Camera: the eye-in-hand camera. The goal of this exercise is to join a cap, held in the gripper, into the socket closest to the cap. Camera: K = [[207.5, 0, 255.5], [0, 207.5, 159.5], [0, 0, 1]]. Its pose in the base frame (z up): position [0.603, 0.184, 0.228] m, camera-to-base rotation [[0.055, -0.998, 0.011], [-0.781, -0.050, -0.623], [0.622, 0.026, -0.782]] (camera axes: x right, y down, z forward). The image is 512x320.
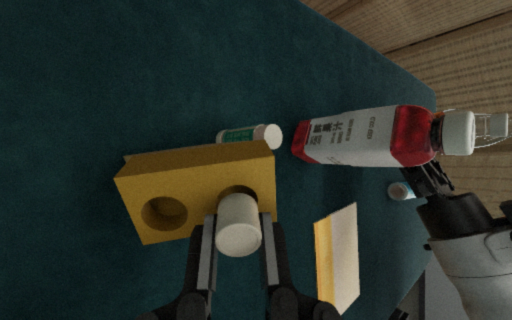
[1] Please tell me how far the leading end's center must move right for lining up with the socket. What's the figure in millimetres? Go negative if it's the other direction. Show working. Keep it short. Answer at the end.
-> Leading end at [237, 208], socket at [237, 202]
Gap along the axis ≈ 6.2 mm
Pushed straight in, it lands at [236, 202]
Its miss has a component of 0.0 px left
Scale that way ≈ 1.52 px/mm
Offset = 0.0 / 1.52 = 0.0 mm
Answer: 0.0
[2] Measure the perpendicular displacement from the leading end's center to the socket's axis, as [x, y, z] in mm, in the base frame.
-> [-0.1, -0.1, 0.0]
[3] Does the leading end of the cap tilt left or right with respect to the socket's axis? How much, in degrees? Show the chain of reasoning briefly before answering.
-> Leading end at [237, 208]
20 mm back along its center line: [238, 233]
If it were straight, that would be at [240, 232]
The difference has a component of 2.6 px left
At about 1.83 px/mm, that's 2.6 / 1.83 = 1.4 mm
Its tail end leans asin(1.4 / 20) = 4° that way, so its leading end points right
Answer: right, 4°
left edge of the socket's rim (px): [215, 206]
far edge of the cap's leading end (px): [239, 223]
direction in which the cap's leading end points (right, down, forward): [-0.10, -0.46, 0.88]
